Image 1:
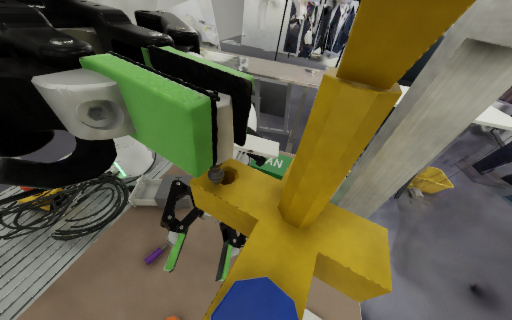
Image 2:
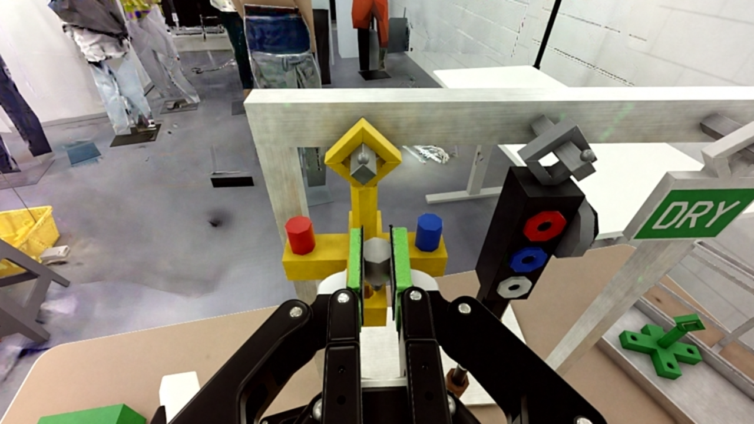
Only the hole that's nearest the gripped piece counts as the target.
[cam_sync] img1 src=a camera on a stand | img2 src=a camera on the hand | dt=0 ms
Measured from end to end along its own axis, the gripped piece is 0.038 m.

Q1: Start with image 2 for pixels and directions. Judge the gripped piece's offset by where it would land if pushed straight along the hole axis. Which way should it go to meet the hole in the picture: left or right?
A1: Left
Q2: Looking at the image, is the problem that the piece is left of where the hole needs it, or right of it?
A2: It's right of it.
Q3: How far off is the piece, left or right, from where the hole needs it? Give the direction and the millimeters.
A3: 6 mm right
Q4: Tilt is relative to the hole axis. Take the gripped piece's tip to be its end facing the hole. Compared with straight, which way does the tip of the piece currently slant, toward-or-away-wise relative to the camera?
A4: Away from the camera
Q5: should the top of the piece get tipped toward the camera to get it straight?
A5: no
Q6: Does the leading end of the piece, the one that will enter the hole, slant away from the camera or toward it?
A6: away
